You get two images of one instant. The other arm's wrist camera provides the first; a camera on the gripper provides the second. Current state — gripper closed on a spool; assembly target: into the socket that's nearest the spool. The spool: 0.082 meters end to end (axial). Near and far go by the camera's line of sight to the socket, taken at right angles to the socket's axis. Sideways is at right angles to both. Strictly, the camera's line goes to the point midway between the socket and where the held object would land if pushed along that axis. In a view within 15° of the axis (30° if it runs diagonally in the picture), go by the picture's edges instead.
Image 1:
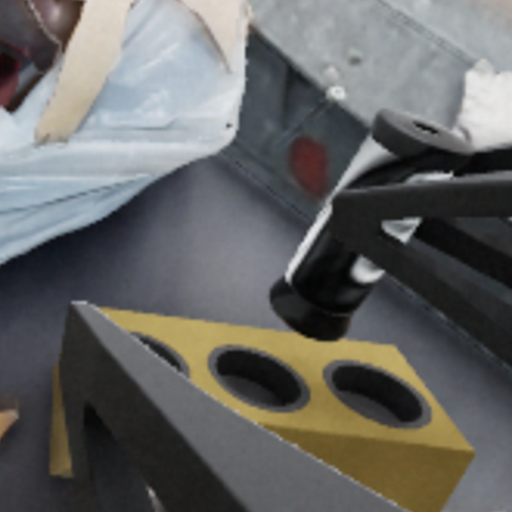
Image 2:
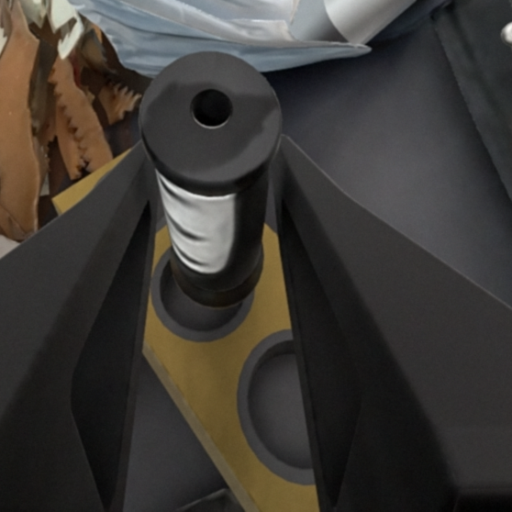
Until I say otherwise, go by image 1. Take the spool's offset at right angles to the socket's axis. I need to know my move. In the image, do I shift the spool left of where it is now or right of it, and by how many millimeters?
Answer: Left of it, 6.9 mm

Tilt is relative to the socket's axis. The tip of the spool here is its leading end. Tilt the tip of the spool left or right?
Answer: Right

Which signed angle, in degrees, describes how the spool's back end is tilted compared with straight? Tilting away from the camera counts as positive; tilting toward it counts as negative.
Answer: -2°

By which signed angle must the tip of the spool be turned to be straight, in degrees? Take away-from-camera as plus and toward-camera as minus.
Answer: -2°
